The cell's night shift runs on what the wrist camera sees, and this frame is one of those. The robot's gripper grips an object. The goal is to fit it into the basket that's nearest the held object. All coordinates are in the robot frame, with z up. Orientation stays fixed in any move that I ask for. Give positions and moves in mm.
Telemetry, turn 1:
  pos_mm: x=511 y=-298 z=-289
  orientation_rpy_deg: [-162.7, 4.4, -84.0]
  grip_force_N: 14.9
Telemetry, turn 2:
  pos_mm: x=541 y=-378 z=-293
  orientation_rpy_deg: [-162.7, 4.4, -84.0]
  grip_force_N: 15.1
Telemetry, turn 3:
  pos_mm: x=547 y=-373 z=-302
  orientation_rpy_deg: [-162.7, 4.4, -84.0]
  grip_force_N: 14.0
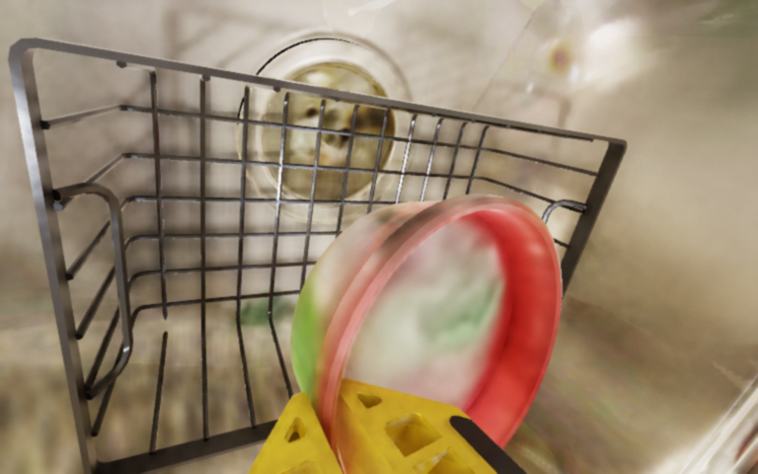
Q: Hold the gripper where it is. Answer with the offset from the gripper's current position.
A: x=0 y=0 z=0
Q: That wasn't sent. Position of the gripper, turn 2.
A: x=541 y=-378 z=-293
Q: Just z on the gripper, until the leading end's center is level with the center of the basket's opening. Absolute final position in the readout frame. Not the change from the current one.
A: x=547 y=-373 z=-328
